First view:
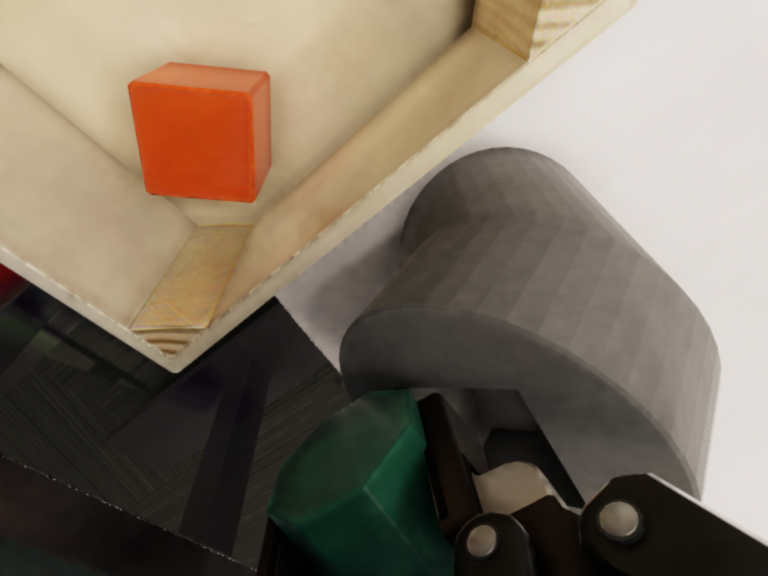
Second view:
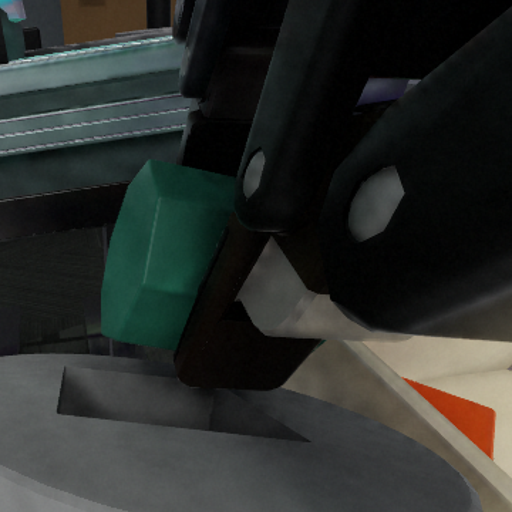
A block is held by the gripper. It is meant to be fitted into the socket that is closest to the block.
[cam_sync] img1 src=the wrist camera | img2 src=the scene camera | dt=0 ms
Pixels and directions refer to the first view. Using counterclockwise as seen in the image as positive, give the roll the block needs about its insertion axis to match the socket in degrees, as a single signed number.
-6.6
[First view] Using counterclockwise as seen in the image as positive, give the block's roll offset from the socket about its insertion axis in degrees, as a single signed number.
6.6
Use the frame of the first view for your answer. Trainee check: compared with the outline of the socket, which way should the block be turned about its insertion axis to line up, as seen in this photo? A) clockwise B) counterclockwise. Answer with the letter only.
A
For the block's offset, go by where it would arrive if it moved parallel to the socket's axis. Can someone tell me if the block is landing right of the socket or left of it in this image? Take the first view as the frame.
It's landing left of it.
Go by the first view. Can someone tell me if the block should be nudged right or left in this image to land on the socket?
It should be nudged right.
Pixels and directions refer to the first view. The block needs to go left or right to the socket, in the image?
Right
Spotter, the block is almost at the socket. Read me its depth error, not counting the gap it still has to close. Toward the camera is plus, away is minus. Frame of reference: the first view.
+0.7 mm
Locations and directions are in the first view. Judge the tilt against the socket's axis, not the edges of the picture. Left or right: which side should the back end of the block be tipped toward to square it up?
Right
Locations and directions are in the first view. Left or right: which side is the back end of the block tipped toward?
Left
